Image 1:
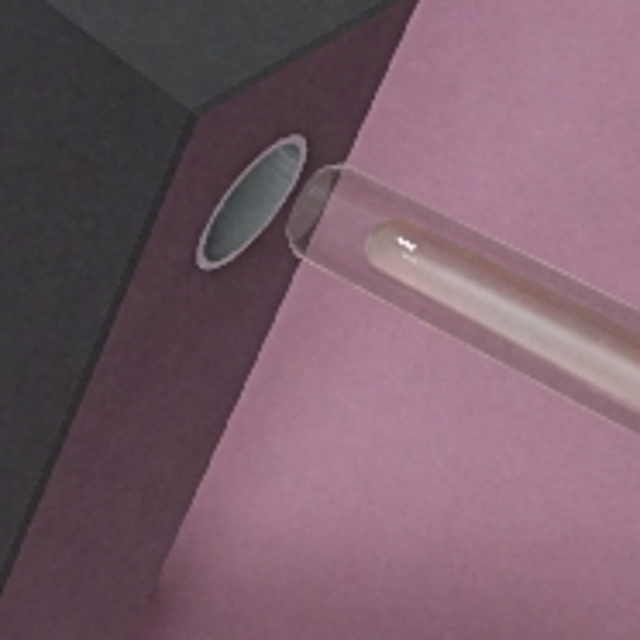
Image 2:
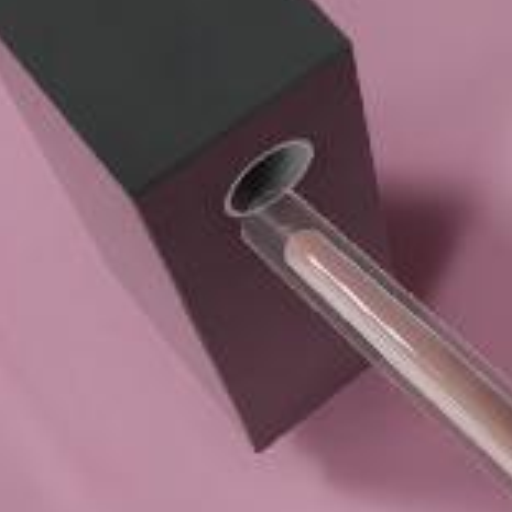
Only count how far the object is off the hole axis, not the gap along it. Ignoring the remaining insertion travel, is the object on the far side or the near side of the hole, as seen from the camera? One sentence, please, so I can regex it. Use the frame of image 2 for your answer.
It is on the near side.
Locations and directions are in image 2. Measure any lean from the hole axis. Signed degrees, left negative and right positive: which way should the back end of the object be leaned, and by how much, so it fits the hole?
-5.8°
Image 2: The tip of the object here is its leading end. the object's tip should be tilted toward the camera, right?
yes
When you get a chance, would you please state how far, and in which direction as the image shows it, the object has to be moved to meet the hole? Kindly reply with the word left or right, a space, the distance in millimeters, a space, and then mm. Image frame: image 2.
right 2.6 mm
